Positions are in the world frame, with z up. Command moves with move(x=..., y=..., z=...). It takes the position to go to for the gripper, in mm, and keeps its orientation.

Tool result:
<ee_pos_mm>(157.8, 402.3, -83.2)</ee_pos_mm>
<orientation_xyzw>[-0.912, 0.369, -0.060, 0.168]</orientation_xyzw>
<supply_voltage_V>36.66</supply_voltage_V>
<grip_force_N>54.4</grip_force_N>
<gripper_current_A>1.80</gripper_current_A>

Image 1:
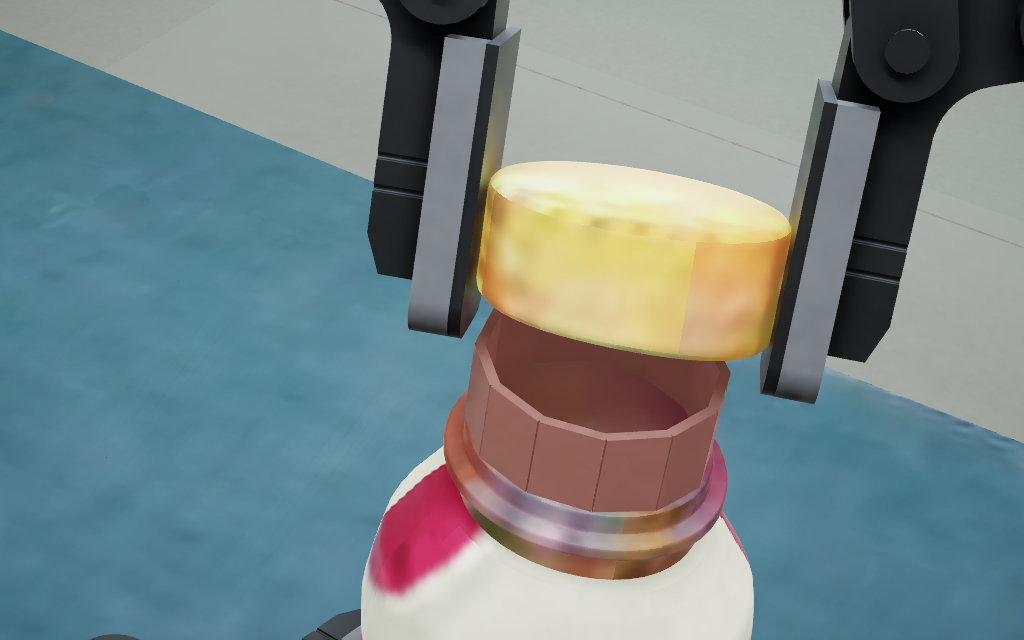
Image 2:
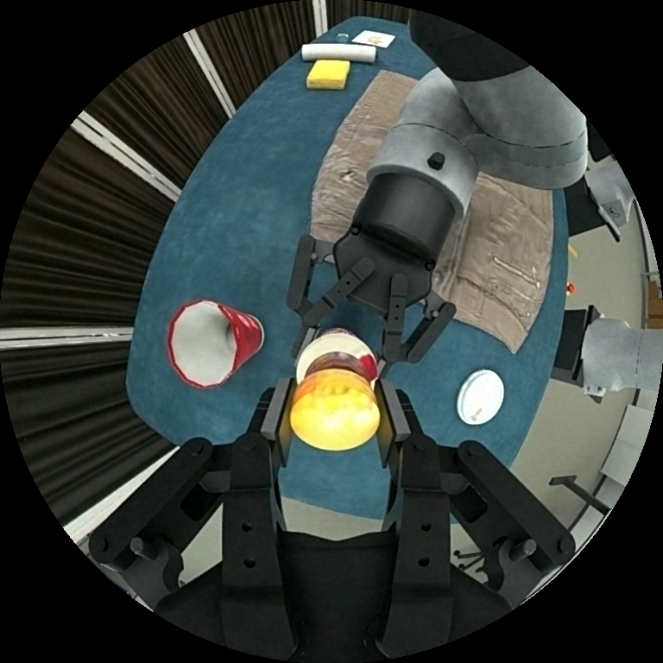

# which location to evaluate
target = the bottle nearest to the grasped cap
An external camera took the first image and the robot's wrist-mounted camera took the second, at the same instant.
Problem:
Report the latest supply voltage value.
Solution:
36.66 V
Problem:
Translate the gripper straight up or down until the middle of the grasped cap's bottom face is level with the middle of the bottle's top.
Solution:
move(x=157.8, y=402.3, z=-88.8)
